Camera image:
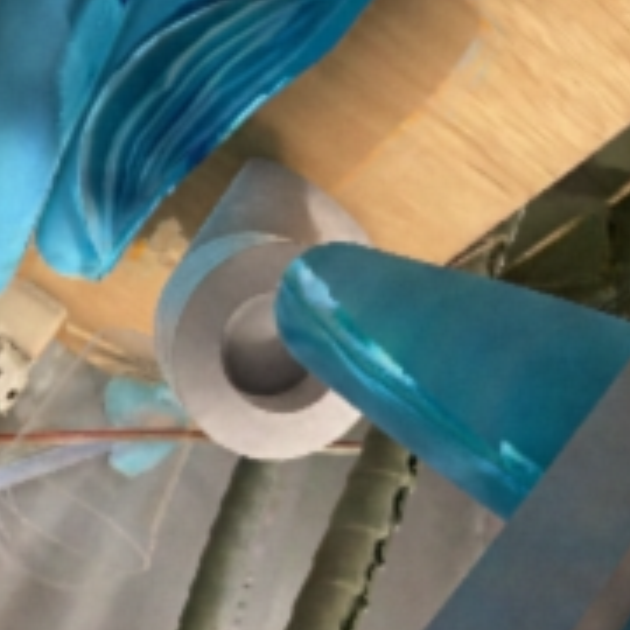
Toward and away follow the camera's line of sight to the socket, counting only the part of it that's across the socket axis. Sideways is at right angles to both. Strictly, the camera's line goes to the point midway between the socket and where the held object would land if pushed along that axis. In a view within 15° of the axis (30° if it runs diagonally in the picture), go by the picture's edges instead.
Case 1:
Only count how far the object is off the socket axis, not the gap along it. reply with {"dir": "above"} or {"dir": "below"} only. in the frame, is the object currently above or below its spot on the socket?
{"dir": "above"}
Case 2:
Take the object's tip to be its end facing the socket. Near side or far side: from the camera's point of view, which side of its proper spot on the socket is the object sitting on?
Near side
